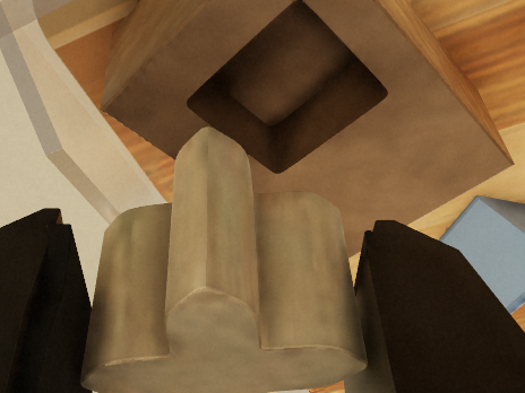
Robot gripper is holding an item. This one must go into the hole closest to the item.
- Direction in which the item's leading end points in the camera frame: [0.00, -0.78, 0.63]
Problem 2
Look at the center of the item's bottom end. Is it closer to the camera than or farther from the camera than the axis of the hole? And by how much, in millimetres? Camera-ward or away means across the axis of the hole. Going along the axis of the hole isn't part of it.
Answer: Closer, 1.8 mm
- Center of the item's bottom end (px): [219, 221]
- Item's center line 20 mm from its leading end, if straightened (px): [224, 344]
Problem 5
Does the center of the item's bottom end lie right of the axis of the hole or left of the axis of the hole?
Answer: Left
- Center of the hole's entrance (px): [286, 98]
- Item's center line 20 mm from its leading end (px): [220, 343]
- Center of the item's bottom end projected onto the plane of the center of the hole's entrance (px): [214, 98]
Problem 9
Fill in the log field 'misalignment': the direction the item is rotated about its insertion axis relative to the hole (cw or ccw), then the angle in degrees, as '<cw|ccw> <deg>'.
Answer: ccw 6
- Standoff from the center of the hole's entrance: 28.6 mm
